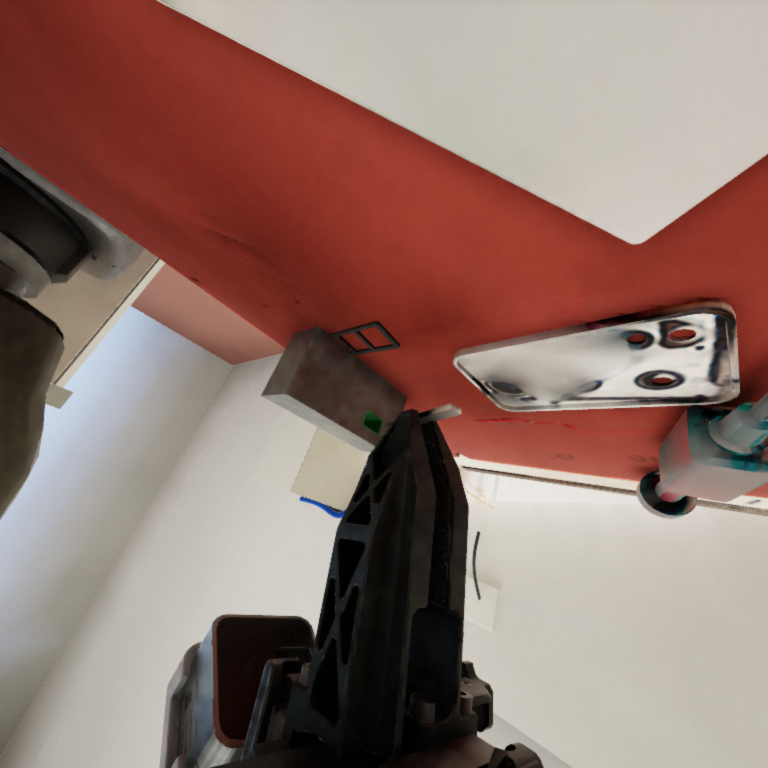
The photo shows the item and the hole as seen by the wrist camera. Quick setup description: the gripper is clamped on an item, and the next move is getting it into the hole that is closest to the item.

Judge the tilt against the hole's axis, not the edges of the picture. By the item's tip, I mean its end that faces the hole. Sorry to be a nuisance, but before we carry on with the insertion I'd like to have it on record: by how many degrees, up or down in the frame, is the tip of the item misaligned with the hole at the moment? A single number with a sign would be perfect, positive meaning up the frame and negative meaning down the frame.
-13°

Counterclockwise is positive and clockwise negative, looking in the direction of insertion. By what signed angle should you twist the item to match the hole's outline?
-9°

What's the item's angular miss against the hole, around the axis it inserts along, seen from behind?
9 degrees counterclockwise

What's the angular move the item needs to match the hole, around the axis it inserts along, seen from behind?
9 degrees clockwise

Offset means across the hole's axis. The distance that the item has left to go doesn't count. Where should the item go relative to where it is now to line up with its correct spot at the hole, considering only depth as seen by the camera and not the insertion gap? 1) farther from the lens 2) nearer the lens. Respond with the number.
1

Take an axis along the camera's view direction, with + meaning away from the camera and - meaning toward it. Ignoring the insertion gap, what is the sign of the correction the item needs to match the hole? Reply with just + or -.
+

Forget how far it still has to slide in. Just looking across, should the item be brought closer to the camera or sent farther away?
farther away

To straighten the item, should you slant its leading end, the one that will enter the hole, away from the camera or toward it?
toward

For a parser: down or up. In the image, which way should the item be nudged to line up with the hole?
up
